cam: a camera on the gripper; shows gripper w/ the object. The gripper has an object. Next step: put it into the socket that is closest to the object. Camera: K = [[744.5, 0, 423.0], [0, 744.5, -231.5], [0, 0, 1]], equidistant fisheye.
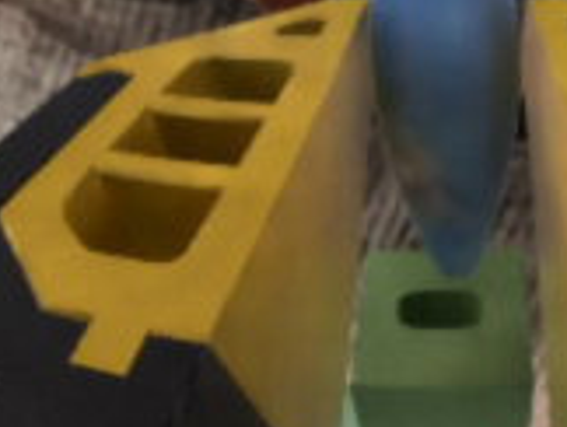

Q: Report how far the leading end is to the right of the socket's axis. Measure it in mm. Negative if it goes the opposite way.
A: 3
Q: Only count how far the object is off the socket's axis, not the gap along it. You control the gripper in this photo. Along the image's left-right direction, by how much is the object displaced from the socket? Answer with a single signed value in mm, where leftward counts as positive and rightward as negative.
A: -3 mm
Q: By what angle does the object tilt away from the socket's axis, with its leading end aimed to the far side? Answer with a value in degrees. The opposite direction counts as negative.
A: -4
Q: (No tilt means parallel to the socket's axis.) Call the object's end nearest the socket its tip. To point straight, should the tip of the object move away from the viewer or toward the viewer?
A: away
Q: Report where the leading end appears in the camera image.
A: [457, 275]
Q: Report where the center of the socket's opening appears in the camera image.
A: [440, 309]
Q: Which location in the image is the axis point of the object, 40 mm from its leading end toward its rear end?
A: [445, 65]
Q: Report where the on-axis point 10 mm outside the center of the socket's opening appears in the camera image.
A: [438, 272]
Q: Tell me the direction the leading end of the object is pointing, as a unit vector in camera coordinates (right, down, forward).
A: [0.06, 0.99, 0.13]
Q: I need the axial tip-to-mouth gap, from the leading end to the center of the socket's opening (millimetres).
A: 7 mm
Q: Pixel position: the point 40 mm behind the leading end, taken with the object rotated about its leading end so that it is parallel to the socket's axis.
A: [451, 76]
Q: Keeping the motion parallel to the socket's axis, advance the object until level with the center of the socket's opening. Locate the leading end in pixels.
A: [457, 302]
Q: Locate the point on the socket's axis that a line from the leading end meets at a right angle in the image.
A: [438, 282]
